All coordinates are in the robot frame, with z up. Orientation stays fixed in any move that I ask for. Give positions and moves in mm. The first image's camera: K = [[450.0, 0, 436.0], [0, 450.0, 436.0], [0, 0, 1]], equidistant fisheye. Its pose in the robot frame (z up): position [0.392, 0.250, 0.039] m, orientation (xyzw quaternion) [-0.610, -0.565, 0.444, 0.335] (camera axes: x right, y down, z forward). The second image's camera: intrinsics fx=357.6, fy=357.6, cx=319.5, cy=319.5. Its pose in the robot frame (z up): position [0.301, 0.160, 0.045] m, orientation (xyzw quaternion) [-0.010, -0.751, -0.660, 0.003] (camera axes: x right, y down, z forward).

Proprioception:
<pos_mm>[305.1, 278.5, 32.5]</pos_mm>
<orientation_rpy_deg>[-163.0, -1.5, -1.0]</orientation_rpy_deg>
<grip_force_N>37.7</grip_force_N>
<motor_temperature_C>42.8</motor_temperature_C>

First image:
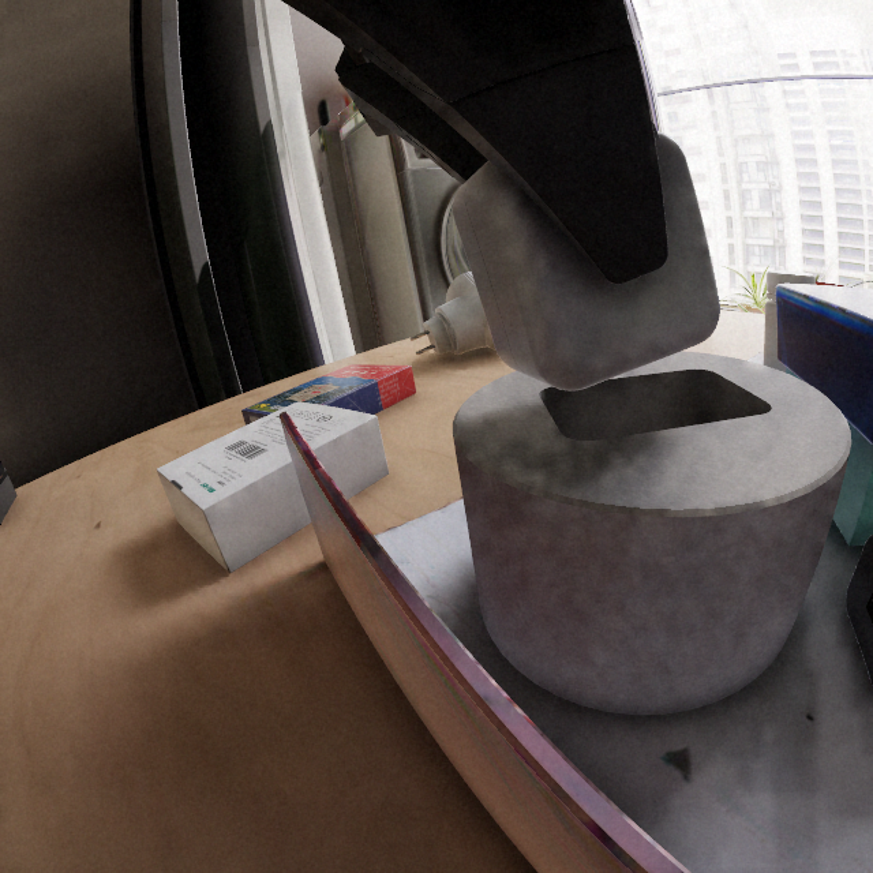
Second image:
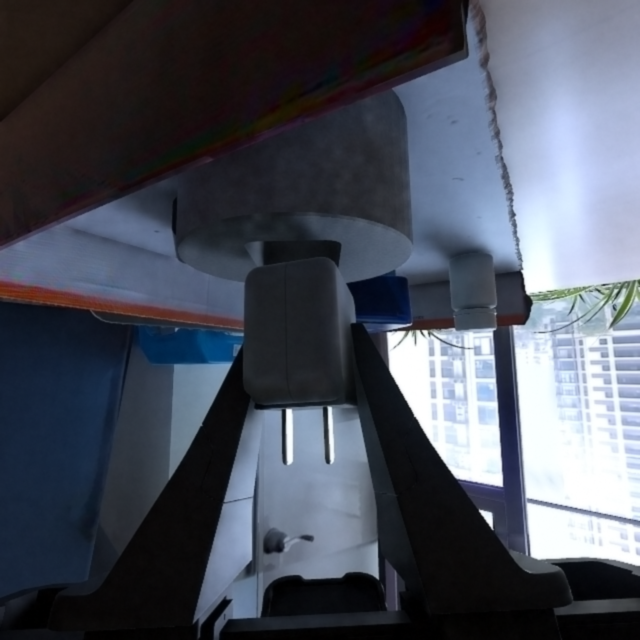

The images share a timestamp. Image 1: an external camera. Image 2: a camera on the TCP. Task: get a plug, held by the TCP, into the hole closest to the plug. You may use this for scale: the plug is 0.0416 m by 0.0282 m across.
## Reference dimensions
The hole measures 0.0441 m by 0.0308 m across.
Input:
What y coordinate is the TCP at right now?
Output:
278.5
